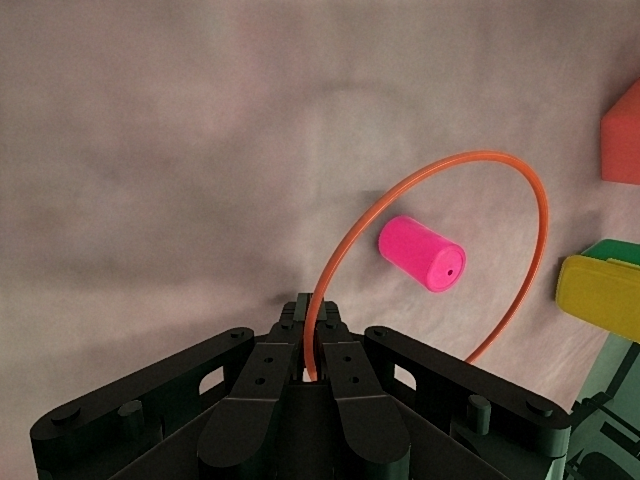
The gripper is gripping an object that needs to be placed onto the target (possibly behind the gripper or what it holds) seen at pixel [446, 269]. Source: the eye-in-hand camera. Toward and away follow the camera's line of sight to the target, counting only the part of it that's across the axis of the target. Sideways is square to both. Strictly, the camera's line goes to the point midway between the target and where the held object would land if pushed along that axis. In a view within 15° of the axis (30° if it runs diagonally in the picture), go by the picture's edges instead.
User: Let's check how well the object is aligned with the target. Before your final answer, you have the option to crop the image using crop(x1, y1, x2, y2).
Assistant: crop(270, 90, 640, 460)
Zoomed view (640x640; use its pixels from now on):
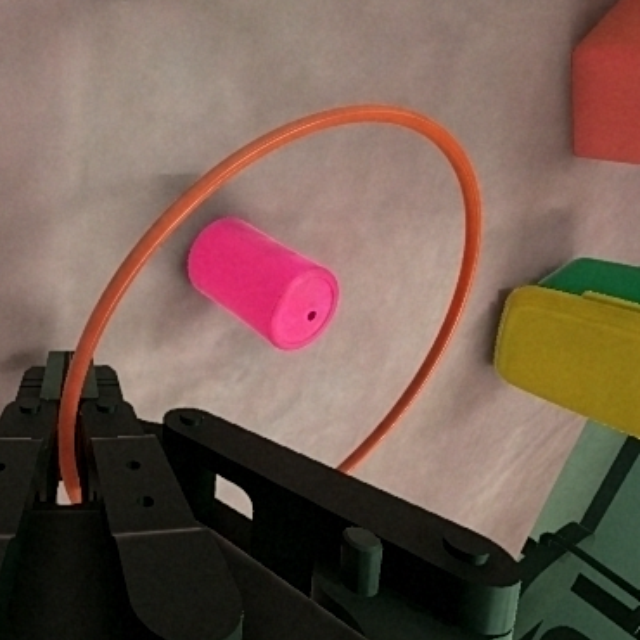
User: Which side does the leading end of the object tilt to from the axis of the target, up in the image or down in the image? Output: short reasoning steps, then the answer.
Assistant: Leading end at (290, 363)
10 mm back along its center line: (318, 385)
If it were straight, that would be at (318, 383)
The difference has a component of 1.7 px down in the image
At about 3.67 px/mm, that's 1.7 / 3.67 = 0.5 mm
Its tail end leans asin(0.5 / 10) = 3° that way, so its leading end points up in the image
Answer: up
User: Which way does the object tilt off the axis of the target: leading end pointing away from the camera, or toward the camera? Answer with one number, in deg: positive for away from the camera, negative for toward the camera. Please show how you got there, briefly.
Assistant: If it were straight, the object would be seen about 57° from end-on
It's seen about 59° from end-on
Its tail end leans 59 - 57 = 2° away from the camera, so its leading end points toward the camera
Answer: -2
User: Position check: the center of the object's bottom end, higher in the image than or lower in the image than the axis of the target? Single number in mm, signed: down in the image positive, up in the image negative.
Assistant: 15.4
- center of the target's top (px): (305, 311)
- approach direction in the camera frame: [-0.39, -0.35, 0.85]
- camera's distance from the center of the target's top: 15.7 cm
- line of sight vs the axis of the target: 55 degrees
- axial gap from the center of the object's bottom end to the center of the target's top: 6.1 mm
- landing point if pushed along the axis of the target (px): (275, 352)
